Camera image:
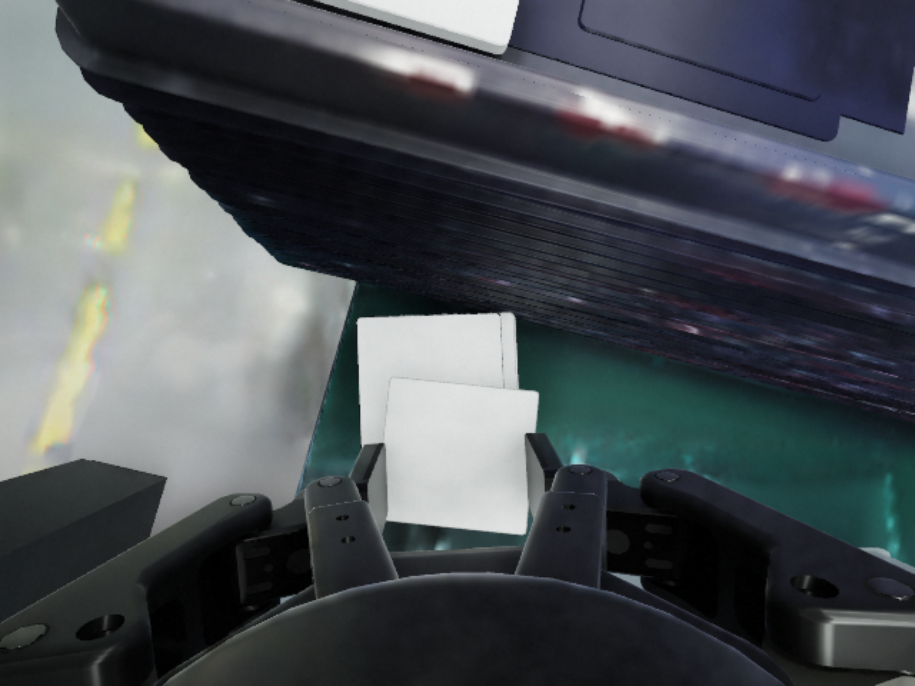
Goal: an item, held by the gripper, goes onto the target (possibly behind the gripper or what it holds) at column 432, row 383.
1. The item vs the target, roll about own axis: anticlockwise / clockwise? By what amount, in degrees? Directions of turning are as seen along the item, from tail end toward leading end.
8° clockwise

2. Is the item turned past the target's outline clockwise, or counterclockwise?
clockwise

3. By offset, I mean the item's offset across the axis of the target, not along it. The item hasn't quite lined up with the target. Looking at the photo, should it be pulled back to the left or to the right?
It should be pulled back to the left.

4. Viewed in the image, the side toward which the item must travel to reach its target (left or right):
Left

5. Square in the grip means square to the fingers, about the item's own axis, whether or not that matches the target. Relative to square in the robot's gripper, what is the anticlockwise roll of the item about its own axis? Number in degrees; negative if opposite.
-9

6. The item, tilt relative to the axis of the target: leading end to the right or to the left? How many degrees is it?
Can't tell exactly from this view: probably between 8° left and 22° right. A closer look or another angle would help.

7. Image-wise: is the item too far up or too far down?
Too far down

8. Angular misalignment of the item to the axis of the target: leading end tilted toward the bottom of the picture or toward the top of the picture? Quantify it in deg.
Can't tell exactly from this view: probably between 19° up and 11° down. I'd look again from closer, or from another side.
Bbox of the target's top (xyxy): [355, 311, 508, 458]
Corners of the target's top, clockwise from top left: (355, 316), (501, 311), (508, 449), (360, 458)
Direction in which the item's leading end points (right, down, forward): [0.00, 0.05, 1.00]
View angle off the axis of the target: 4°
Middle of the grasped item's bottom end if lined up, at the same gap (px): (433, 383)
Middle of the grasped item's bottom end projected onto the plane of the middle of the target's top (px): (455, 452)
